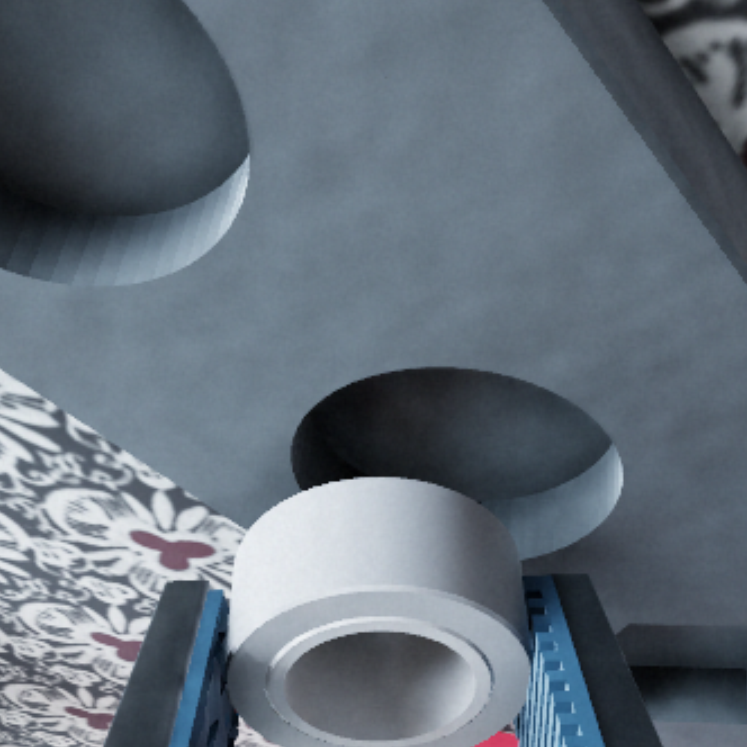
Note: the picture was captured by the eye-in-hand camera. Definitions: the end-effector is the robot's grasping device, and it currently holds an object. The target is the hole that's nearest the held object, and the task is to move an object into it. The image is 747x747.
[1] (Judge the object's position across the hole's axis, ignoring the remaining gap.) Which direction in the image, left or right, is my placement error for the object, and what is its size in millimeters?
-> Left, 8.6 mm
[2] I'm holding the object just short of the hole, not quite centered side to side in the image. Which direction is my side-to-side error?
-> Leftward.
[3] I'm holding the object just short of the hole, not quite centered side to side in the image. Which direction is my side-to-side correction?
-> Rightward.
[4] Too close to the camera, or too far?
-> Too far.
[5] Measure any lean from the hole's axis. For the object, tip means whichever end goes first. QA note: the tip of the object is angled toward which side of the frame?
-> Left
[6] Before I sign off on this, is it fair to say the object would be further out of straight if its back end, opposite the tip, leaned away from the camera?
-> No
